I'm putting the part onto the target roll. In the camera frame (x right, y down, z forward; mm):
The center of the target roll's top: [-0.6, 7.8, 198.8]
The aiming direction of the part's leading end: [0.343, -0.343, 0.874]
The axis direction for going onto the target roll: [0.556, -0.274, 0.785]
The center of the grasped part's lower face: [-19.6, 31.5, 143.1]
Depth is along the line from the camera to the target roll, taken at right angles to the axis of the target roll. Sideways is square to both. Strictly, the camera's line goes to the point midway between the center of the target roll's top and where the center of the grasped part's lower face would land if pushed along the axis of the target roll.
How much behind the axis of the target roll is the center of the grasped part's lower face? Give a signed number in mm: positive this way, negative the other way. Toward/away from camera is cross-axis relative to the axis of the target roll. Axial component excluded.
-11
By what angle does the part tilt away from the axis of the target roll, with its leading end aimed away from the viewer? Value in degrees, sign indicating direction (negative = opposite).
9.6
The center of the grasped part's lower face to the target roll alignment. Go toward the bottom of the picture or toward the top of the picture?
up
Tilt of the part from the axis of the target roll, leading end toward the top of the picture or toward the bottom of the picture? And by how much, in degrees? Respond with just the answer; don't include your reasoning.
up, 10.1 deg
